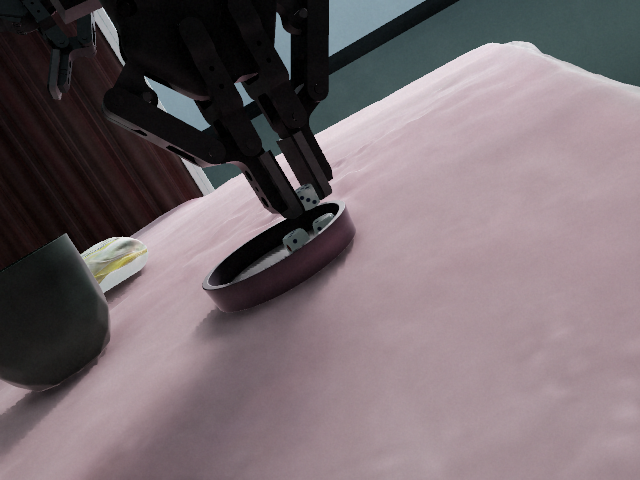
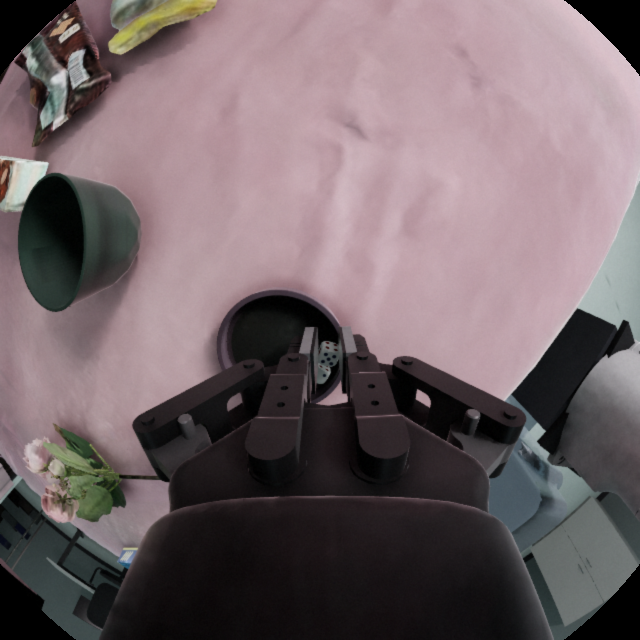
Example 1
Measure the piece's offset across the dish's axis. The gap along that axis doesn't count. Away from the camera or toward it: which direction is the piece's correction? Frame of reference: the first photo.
Toward the camera.
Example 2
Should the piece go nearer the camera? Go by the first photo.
Yes
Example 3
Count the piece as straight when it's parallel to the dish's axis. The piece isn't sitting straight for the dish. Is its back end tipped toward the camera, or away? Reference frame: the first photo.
Toward
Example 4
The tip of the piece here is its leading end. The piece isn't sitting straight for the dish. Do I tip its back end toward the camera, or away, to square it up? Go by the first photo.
Away
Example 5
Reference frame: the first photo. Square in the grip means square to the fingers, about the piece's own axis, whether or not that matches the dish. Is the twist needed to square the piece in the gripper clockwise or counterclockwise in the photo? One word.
counterclockwise
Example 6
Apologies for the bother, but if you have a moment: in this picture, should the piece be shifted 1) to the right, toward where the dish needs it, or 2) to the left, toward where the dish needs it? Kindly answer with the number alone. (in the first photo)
2
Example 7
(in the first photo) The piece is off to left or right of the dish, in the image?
Right
